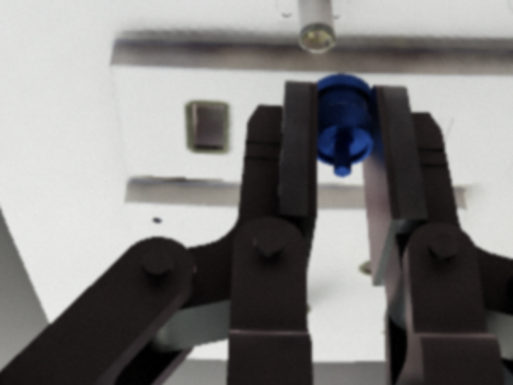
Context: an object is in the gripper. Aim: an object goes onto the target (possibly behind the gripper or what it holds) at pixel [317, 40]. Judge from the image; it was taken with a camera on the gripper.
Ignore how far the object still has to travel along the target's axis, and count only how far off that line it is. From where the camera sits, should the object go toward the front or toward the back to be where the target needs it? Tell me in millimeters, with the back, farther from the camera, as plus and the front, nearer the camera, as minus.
-3 mm
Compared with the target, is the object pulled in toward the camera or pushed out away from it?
Pushed out
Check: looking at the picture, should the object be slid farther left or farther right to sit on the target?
Farther left
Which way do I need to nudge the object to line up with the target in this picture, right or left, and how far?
Left, 4 mm
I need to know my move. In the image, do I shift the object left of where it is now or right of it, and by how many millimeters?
Left of it, 4 mm
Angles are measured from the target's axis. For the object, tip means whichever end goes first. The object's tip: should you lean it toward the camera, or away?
toward
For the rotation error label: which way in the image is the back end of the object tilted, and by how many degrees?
Left, 2°
